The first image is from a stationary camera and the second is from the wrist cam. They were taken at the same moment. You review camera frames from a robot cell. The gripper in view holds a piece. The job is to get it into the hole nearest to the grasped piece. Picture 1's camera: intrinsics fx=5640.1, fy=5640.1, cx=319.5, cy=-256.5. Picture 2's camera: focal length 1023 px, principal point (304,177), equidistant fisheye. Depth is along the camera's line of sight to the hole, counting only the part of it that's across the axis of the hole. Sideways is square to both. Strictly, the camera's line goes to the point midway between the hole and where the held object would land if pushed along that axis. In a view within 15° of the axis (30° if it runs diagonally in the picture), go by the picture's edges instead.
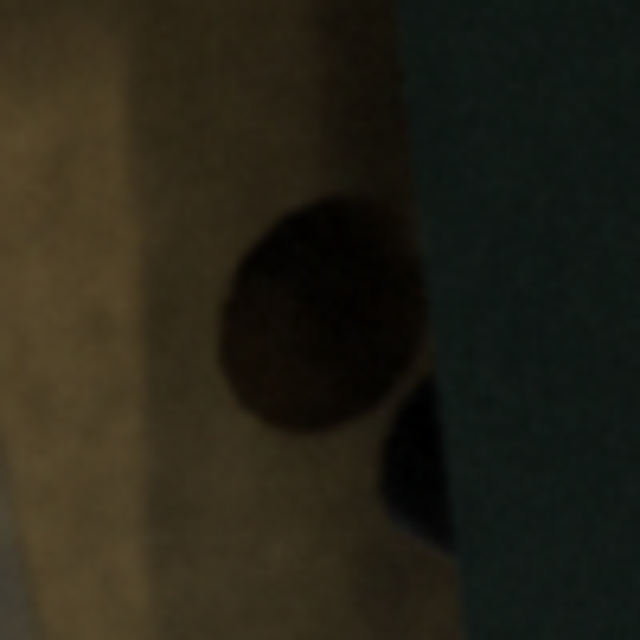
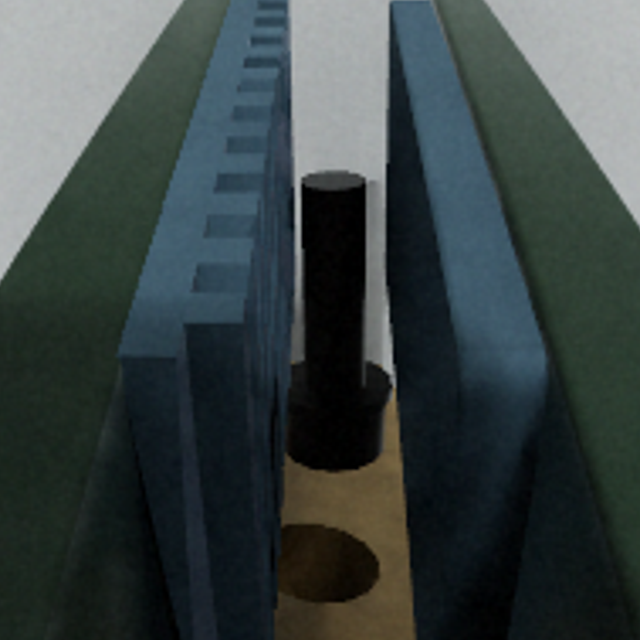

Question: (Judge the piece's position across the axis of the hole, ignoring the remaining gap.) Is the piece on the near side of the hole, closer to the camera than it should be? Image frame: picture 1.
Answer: No

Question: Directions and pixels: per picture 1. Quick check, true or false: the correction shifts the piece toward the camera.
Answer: True

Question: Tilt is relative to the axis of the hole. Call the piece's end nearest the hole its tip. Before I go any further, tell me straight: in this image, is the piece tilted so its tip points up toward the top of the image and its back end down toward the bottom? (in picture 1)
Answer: No

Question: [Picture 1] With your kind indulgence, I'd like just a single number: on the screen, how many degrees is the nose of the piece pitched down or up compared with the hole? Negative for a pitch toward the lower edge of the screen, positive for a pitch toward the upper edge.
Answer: -5°

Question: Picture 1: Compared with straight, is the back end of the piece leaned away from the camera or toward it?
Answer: Away from the camera

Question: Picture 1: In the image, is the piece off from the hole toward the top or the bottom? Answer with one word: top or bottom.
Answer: bottom
